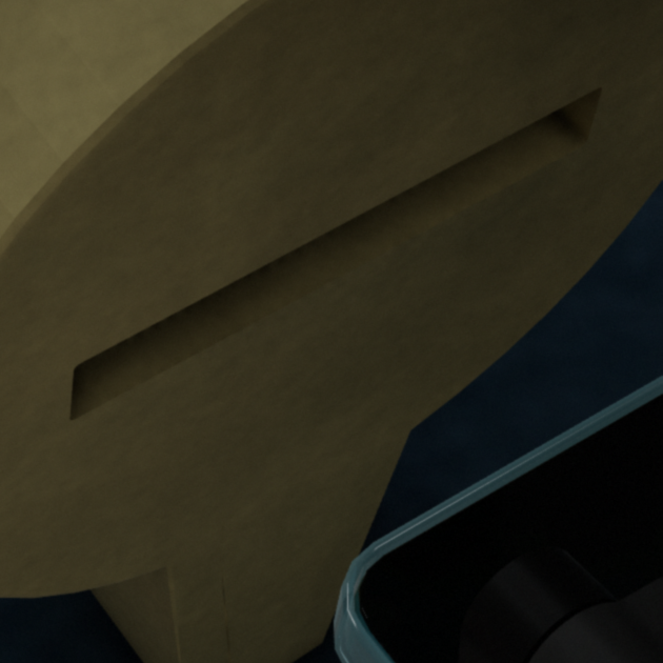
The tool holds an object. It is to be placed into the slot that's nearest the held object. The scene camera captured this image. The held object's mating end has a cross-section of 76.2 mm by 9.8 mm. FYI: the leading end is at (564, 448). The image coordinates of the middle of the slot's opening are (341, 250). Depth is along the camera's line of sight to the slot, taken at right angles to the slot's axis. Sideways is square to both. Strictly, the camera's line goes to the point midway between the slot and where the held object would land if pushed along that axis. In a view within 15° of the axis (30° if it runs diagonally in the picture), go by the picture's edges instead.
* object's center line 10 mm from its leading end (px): (616, 509)
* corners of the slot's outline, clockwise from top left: (73, 366), (603, 85), (586, 144), (69, 422)
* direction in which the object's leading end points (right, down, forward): [-0.56, -0.70, 0.45]
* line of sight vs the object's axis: 70 deg
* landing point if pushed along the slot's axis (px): (389, 239)
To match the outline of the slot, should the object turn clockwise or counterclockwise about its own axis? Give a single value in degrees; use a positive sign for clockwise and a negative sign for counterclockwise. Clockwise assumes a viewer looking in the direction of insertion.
-1
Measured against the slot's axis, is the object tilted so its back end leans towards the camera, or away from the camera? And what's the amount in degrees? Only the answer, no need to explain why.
towards, 1 deg
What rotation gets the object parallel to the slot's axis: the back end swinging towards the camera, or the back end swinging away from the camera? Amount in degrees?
away, 1 deg
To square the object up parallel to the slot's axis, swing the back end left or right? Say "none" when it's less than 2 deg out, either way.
none
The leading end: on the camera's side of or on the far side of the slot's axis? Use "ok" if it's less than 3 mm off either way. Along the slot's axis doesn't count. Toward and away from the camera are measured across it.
far side
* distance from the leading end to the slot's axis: 8.4 mm
